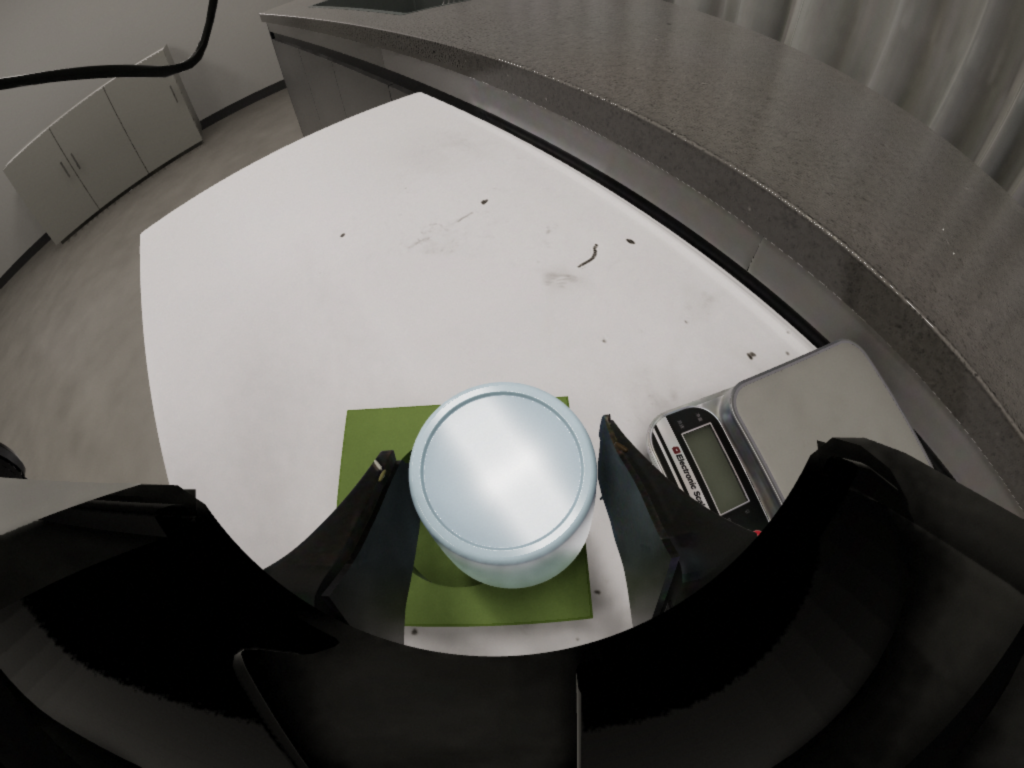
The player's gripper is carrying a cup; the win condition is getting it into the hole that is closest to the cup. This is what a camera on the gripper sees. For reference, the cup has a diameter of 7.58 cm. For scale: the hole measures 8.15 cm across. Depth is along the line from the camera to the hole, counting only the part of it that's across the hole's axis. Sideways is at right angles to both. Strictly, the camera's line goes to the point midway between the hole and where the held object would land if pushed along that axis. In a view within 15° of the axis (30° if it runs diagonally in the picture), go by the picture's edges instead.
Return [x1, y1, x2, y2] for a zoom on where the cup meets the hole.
[250, 290, 720, 760]
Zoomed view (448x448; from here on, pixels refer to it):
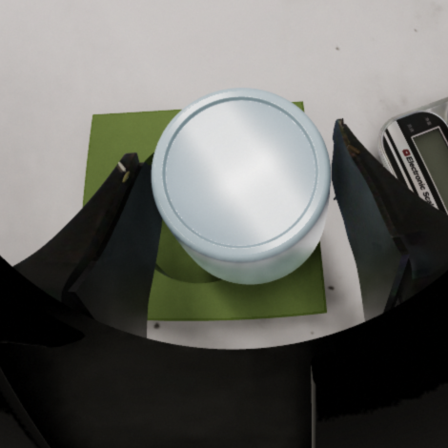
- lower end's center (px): (249, 206)
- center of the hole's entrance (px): (198, 205)
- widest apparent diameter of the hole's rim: 152 px
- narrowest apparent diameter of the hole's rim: 146 px
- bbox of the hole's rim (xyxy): [125, 135, 276, 283]
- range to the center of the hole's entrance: 22.2 cm
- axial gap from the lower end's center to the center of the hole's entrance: 13 mm
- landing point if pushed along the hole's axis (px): (250, 213)
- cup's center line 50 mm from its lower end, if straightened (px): (244, 172)
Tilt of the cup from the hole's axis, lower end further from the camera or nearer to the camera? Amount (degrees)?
further, 6.5 deg
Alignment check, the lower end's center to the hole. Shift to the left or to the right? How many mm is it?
left, 24 mm
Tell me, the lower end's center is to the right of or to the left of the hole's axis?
right
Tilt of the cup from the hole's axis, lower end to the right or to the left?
right
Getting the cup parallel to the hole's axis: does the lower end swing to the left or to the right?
left
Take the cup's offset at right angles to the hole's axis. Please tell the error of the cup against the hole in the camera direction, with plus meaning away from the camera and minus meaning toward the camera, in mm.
-13 mm
